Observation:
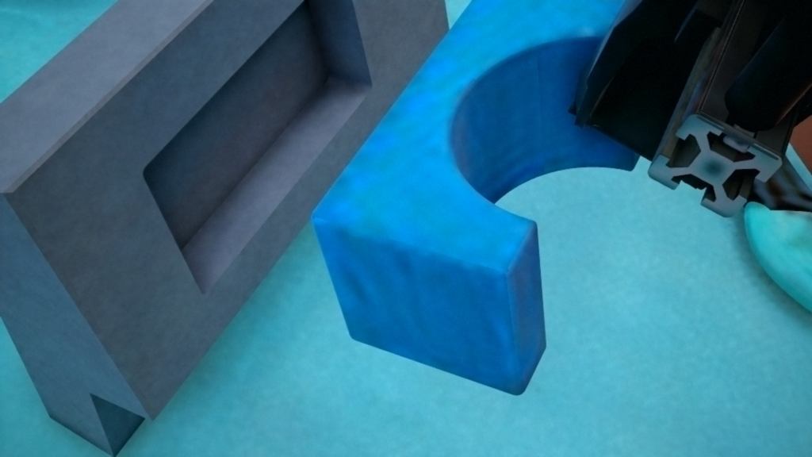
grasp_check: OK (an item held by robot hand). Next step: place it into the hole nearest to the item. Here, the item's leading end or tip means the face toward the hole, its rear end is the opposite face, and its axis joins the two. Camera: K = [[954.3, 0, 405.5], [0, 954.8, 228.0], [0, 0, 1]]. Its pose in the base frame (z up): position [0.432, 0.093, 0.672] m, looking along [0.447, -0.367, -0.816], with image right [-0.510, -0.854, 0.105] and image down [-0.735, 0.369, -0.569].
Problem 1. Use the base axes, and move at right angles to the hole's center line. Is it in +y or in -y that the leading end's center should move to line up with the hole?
-y
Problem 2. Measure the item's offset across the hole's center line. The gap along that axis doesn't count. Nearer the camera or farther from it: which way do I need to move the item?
Farther from it.
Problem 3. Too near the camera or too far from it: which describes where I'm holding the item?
Too near the camera.
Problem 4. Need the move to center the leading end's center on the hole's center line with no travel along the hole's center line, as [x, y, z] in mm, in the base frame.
[0.1, -4.0, -6.0]
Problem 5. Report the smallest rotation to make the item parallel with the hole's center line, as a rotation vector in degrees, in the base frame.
[-1, 1, 0]
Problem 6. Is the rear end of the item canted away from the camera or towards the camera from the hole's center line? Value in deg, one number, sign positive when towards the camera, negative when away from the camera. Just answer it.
-1.1
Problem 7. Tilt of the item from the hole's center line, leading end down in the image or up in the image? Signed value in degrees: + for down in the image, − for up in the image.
-0.5
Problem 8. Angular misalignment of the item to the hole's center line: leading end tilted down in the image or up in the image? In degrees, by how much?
up, 0.5°
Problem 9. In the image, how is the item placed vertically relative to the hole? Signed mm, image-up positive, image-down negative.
+1.6 mm
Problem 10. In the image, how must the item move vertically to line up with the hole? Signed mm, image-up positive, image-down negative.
-1.6 mm
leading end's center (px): [420, 150]
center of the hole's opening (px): [275, 123]
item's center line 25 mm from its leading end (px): [565, 187]
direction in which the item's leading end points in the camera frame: [-0.87, -0.26, 0.42]
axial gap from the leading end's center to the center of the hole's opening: 33.8 mm
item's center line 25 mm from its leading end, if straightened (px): [564, 186]
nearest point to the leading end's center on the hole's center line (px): [436, 164]
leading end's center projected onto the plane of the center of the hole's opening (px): [255, 109]
